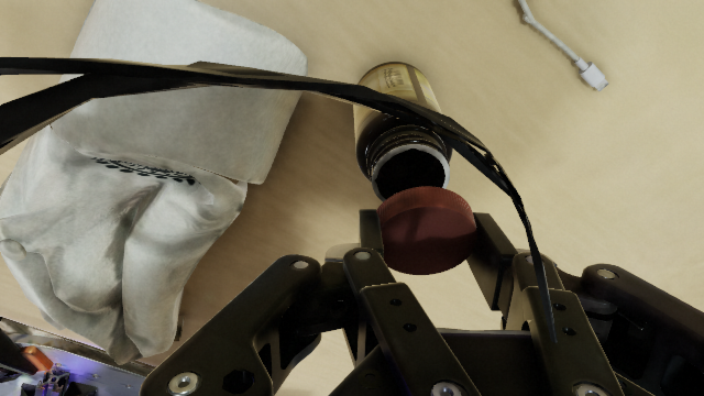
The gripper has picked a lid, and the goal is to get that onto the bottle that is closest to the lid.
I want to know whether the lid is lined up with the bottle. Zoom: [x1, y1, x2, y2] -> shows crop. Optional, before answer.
[340, 90, 520, 270]
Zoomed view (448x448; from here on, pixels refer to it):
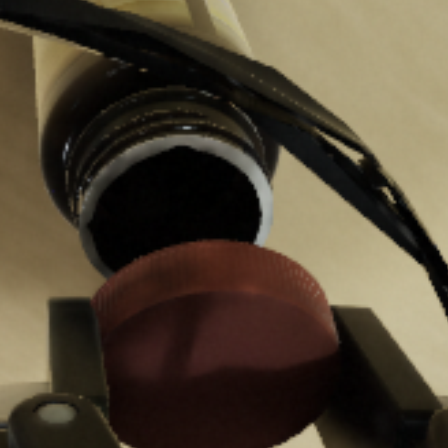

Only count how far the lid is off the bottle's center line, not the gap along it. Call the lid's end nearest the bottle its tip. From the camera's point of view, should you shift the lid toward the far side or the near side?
The near side

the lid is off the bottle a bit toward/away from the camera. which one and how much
away, 6.7 mm

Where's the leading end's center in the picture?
(203,334)

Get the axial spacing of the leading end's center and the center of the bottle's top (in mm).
23.0 mm

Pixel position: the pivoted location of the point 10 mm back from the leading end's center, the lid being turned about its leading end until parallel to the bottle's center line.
(213,376)

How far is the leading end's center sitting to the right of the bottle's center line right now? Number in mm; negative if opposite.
0.2

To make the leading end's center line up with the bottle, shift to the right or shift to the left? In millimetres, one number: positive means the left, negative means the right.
0.2

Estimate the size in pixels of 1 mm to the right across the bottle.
5.7

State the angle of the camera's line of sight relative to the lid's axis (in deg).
46°

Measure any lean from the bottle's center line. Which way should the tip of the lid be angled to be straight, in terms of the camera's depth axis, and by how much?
Away from the camera, 4°

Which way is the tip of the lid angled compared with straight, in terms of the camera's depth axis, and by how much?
Toward the camera, 4°

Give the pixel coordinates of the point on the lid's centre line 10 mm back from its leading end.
(210,380)

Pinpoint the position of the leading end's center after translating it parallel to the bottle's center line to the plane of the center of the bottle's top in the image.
(184,251)

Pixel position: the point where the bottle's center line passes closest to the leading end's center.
(195,304)
